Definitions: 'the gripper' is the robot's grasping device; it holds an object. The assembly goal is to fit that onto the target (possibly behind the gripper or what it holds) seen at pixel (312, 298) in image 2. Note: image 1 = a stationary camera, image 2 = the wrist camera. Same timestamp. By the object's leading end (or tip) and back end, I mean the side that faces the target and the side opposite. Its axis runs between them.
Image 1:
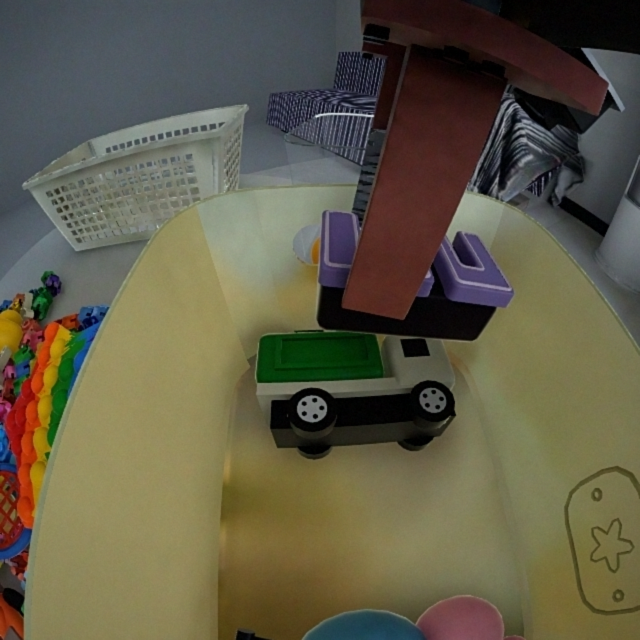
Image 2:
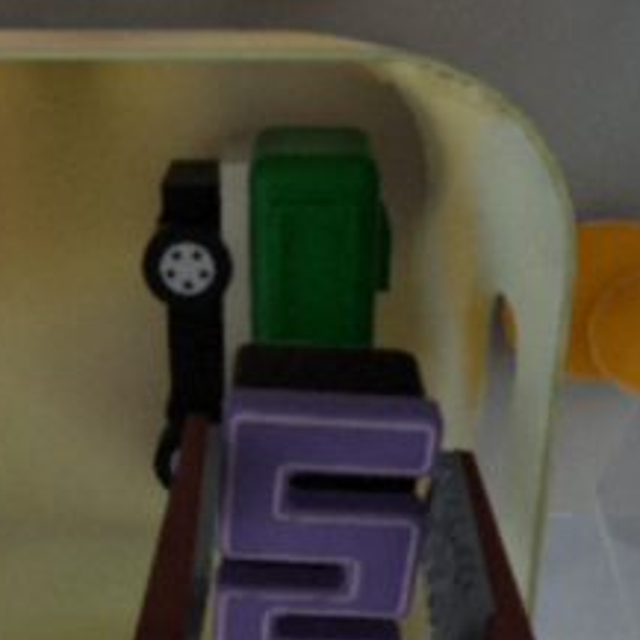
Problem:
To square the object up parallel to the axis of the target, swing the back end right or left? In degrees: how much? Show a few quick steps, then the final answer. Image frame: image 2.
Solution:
Leading end at [313, 466]
20 mm back along its center line: [316, 525]
If it were straight, that would be at [315, 516]
The difference has a component of 1.1 px right
At about 4.97 px/mm, that's 1.1 / 4.97 = 0.2 mm
Its back end leans asin(0.2 / 20) = 1° that way, so its leading end points left
Answer: Left, 1 degree

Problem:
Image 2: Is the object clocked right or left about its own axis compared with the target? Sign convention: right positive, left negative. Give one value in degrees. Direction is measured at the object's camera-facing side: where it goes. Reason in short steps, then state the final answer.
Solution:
Across its leading end, its midline runs from [230, 462] to [394, 470]
Matched to the target, that would run from [230, 467] to [395, 466]
So it's rolled about 4° right
Answer: 4

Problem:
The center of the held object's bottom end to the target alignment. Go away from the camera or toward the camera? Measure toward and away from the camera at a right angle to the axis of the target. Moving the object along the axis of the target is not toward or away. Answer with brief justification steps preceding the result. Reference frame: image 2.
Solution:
Image 2: leading end at [313, 466], target at [312, 298]
Image 1: leading end at [395, 305], target at [323, 349]
Let g be the gap along the axis, d the offset away from image 2's camera, and s the offset to the right in image 2
s ≈ -1.7 mm
In image 2 it looks 36.5 mm out along the axis: 0.36 g + 0.93 d + 0.01 s = 36.5
In image 1 it looks 17.4 mm out along the axis: 0.62 g + 0.09 d + 0.78 s = 17.4
Solving: g = 26.0 mm, d = 29.2 mm
Answer: Toward

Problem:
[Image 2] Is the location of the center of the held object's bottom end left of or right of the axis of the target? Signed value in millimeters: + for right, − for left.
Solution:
-1.7

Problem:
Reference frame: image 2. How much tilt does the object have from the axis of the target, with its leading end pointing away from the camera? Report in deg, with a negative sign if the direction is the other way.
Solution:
-7
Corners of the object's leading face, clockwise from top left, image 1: [319, 270], [452, 287], [475, 345], [316, 331]
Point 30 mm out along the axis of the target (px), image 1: [323, 301]
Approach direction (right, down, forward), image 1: [0.01, 0.69, 0.73]
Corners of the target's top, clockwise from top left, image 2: [268, 202], [359, 203], [353, 387], [269, 387]
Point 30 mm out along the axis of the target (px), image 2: [315, 351]
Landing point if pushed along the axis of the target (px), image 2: [310, 411]
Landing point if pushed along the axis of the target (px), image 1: [386, 346]
